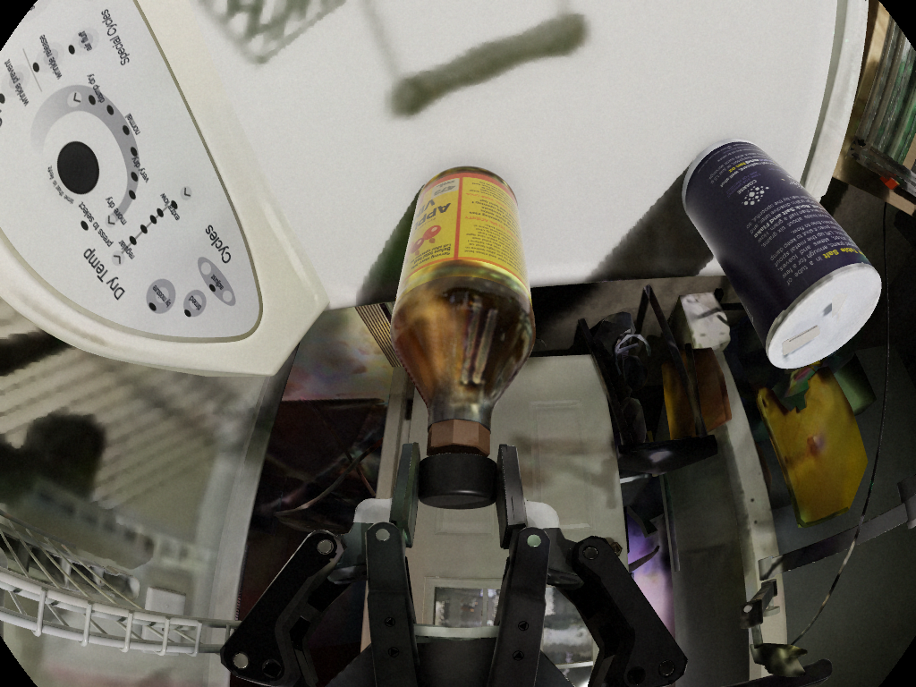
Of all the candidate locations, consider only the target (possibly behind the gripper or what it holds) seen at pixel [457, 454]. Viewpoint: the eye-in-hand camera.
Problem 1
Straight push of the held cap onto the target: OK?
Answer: No. Move the held cap 3 mm to the near side. Then guide it straight on.
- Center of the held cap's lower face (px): (457, 465)
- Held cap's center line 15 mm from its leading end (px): (457, 501)
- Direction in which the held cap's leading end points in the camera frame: [0.02, -0.80, 0.60]
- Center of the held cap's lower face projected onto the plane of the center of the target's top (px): (458, 457)
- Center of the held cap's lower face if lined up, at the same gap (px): (457, 463)
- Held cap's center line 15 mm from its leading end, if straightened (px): (456, 501)
